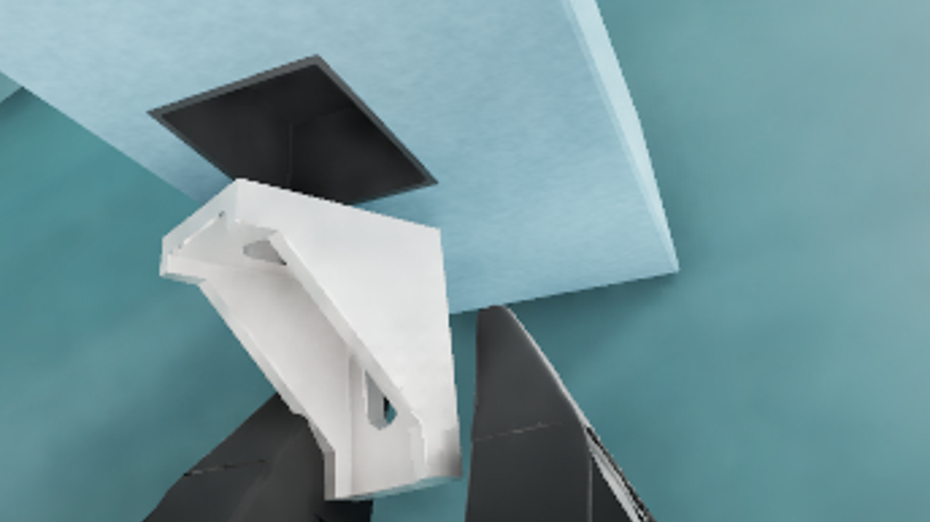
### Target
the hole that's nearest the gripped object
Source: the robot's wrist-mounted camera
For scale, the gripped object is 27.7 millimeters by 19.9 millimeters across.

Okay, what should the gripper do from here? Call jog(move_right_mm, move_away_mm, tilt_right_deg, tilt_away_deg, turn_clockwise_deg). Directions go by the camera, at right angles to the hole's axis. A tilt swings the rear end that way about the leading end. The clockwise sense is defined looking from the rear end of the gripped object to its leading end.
jog(-0.3, 0.5, -2, -1, 27)
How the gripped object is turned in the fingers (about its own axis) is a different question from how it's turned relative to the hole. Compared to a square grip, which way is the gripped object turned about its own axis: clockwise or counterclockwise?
counterclockwise
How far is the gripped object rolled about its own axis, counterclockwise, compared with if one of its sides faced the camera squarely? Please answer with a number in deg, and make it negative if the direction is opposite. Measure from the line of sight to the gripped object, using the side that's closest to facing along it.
-33
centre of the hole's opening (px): [301, 151]
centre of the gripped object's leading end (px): [301, 234]
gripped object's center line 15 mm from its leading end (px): [302, 360]
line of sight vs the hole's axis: 59°
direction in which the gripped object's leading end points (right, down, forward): [-0.05, -0.84, 0.55]
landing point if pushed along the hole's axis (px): [304, 149]
